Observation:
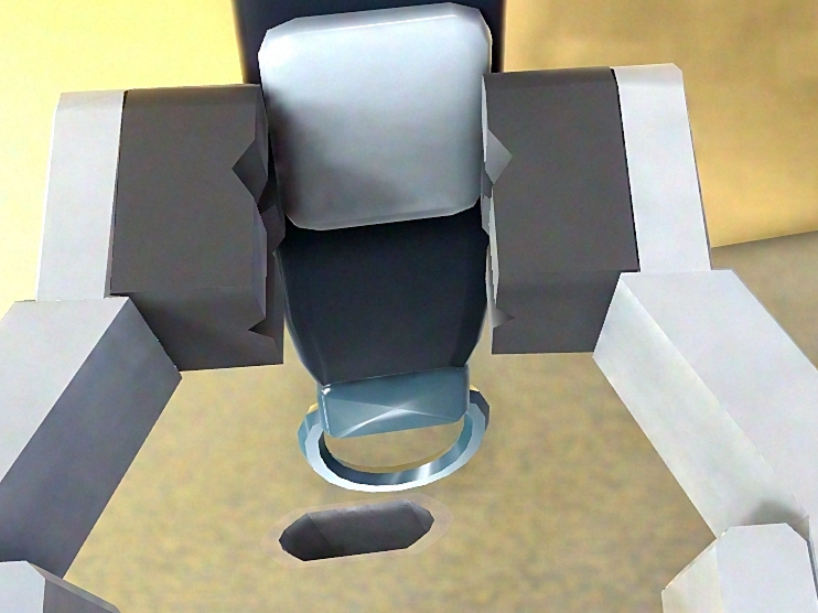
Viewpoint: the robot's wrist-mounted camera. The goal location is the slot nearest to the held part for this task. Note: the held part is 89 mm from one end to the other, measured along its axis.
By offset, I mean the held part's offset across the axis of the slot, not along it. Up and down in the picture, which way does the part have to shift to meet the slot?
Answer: Up
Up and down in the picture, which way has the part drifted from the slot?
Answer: Down
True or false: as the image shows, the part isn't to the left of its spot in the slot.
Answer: True
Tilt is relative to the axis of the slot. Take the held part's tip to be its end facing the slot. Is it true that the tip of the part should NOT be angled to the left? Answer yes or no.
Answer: yes
